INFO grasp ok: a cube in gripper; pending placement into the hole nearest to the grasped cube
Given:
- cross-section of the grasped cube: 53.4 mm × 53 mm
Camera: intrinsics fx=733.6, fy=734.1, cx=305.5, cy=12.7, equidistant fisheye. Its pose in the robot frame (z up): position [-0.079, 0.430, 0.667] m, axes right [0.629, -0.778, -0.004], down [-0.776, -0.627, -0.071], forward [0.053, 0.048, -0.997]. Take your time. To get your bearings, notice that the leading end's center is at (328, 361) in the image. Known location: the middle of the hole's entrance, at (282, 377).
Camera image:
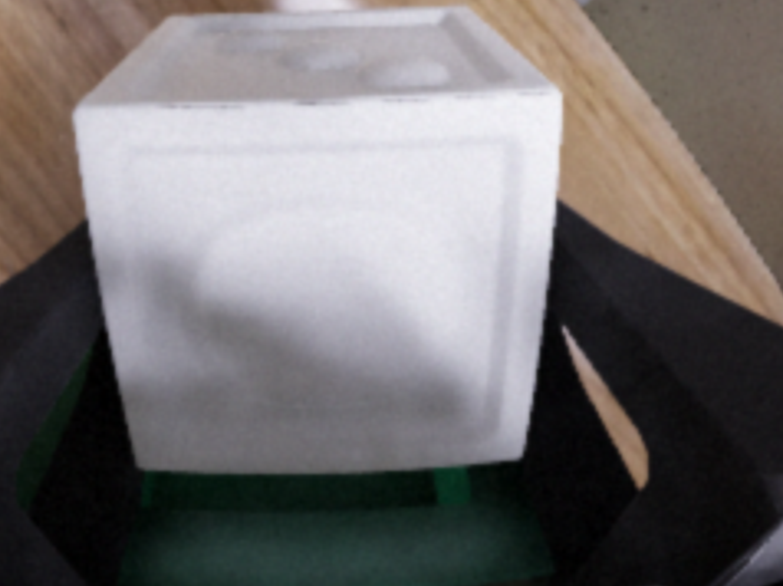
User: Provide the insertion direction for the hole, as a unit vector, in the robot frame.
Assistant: [-0.69, -0.61, -0.38]

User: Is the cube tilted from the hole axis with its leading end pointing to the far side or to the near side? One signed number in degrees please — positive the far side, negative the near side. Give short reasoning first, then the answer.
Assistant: If it were straight, the cube would be seen about 44° from end-on
It's seen about 52° from end-on
Its rear end leans 52 - 44 = 8° to the far side, so its leading end points to the near side
Answer: -8

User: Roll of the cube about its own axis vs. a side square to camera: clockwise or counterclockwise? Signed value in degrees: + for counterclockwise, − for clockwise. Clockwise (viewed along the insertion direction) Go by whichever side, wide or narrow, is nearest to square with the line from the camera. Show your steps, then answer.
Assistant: Across its leading end, its midline runs from (168, 361) to (488, 351)
Square to the camera, that would run from (167, 362) to (488, 350)
So it's rolled about 1° clockwise
Answer: -1

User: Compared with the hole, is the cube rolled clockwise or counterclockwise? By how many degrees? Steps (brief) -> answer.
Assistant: Across its leading end, its midline runs from (168, 361) to (488, 351)
Matched to the hole, that would run from (168, 361) to (488, 351)
So it's rolled about 0°
Answer: 0 degrees

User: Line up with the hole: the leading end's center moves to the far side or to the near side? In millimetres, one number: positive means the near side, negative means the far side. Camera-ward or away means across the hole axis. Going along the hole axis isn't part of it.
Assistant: -0.7

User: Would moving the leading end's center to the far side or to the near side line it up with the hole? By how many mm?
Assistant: 0.7 mm to the far side

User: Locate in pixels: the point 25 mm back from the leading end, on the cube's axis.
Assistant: (323, 229)

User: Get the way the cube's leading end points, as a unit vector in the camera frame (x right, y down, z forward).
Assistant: [0.04, 0.98, 0.18]

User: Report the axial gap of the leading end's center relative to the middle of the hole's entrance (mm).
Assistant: 3.8

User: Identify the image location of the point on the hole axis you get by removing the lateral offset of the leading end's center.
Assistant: (281, 361)

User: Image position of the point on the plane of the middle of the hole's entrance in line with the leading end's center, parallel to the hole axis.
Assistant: (328, 377)
